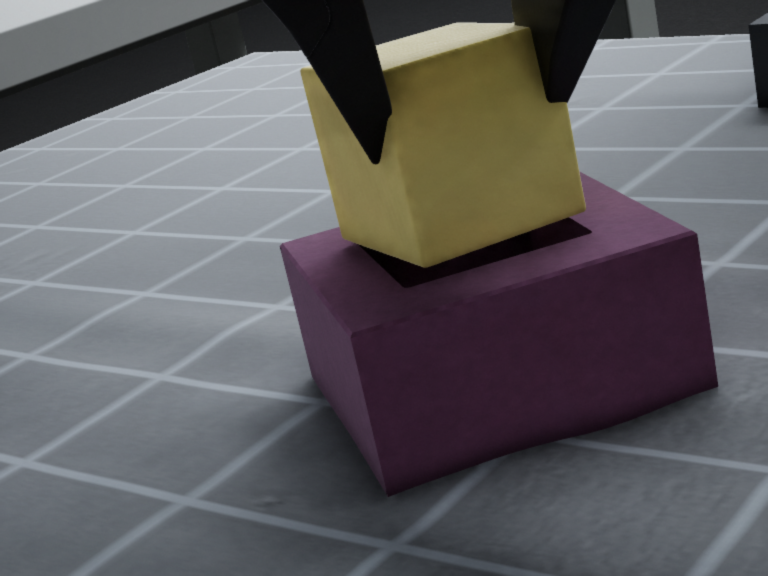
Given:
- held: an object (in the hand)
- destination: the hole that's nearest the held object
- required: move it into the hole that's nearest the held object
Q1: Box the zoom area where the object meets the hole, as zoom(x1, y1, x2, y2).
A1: zoom(290, 0, 680, 390)
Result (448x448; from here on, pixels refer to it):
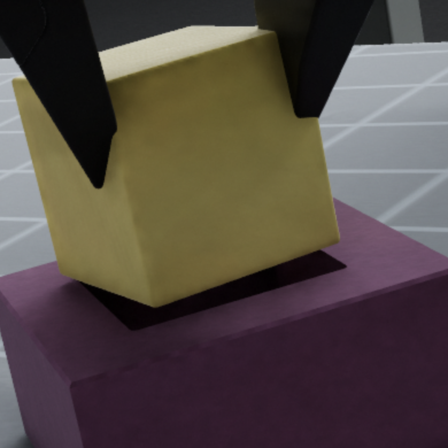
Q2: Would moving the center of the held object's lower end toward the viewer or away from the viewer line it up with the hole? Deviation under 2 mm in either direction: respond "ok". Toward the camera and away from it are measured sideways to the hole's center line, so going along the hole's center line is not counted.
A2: ok
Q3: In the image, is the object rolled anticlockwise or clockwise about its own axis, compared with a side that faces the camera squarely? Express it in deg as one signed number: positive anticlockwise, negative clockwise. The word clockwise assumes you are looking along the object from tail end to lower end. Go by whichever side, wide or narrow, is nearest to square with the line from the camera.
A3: 25.4
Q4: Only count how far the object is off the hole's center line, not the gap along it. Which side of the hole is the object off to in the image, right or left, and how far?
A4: Left, 0.6 mm
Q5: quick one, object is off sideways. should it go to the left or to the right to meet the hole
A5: to the right
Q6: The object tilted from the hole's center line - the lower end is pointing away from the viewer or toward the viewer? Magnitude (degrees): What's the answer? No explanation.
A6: 2.7° toward
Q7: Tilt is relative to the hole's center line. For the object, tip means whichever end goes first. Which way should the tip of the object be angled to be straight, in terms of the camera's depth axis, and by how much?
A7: Away from the camera, 2.7°
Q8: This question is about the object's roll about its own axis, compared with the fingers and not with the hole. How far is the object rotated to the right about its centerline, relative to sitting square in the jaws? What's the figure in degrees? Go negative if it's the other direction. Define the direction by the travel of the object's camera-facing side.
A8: 12.4
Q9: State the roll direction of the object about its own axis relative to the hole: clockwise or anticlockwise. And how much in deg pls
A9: 10.4° anticlockwise
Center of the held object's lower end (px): x=195, y=259
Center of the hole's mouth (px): x=201, y=269
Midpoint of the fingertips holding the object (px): x=206, y=132
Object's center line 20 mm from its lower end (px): x=170, y=140
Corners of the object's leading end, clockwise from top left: x=59, y=275, x=233, y=216, x=342, y=242, x=151, y=311
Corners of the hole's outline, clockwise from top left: x=69, y=271, x=264, y=215, x=349, y=267, x=128, y=332
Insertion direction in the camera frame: [0.21, 0.92, 0.34]
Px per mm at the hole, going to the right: 6.1
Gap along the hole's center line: 2.0 mm
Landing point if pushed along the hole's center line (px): x=198, y=271
